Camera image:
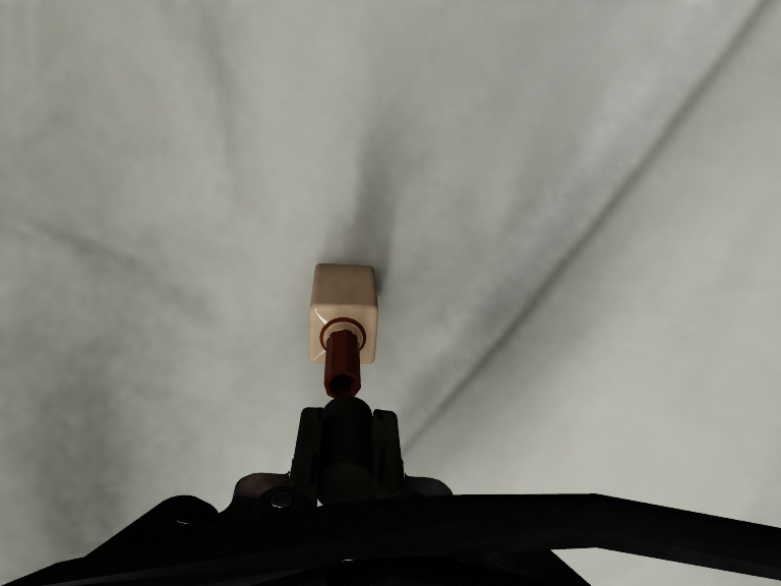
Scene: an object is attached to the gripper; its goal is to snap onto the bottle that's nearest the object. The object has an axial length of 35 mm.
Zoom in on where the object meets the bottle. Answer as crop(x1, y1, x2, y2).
crop(200, 320, 440, 560)
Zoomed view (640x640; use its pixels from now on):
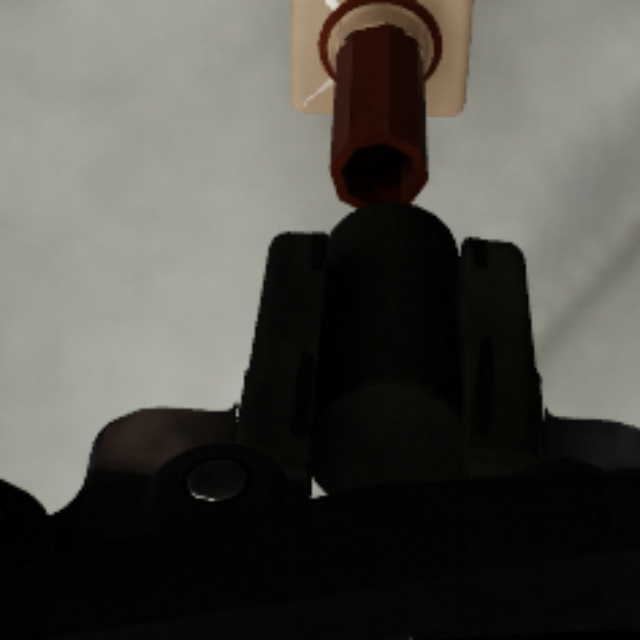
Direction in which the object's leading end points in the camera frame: [-0.07, -0.35, 0.94]
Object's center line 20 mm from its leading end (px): (389, 361)
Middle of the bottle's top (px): (379, 174)
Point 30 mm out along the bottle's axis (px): (377, 334)
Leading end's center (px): (390, 260)
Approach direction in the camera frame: [-0.07, -0.43, 0.90]
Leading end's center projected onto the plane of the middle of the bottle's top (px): (390, 204)

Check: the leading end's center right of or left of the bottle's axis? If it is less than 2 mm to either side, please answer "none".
none

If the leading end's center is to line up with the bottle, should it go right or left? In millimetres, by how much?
1.5 mm left
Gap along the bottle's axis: 11.4 mm

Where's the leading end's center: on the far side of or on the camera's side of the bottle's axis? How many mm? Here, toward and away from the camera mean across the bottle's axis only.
4.6 mm to the far side

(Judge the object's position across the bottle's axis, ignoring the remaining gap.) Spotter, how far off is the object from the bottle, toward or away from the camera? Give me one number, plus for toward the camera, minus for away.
-4.6 mm
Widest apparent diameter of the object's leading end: 137 px
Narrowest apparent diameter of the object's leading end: 118 px
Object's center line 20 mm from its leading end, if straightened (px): (390, 375)

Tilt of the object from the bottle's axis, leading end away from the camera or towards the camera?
Away
